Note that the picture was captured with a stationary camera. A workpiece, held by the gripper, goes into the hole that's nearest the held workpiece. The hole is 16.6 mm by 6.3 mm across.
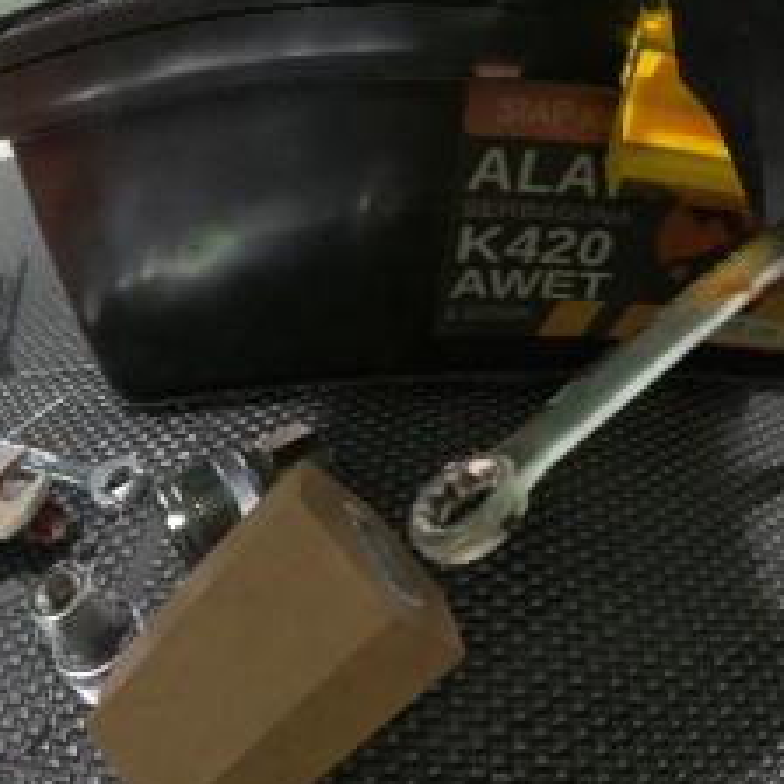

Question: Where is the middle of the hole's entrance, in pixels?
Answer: (382, 552)
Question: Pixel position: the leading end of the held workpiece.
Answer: (419, 548)
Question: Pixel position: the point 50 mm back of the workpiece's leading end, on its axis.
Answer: (697, 317)
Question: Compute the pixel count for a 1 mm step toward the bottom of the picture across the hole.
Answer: 7.8
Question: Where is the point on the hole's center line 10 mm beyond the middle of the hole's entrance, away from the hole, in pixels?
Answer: (440, 500)
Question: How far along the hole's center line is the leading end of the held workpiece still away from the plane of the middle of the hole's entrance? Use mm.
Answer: 4.1 mm
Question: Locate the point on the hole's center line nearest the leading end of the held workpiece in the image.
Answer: (406, 531)
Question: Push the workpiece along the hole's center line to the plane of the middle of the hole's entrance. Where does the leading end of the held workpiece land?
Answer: (395, 569)
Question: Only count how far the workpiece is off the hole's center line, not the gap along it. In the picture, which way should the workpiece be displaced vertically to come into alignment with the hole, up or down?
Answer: Up
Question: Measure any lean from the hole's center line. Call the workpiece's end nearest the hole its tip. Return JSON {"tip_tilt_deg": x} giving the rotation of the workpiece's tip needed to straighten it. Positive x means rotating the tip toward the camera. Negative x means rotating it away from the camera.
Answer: {"tip_tilt_deg": -7.9}
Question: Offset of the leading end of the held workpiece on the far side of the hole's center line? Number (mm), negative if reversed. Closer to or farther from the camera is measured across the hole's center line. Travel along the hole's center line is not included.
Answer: -1.2
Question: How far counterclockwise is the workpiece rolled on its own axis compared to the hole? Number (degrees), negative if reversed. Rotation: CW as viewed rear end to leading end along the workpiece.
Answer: -20.6
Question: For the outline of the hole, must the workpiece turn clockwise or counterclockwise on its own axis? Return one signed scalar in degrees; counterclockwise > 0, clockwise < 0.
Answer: +20.6
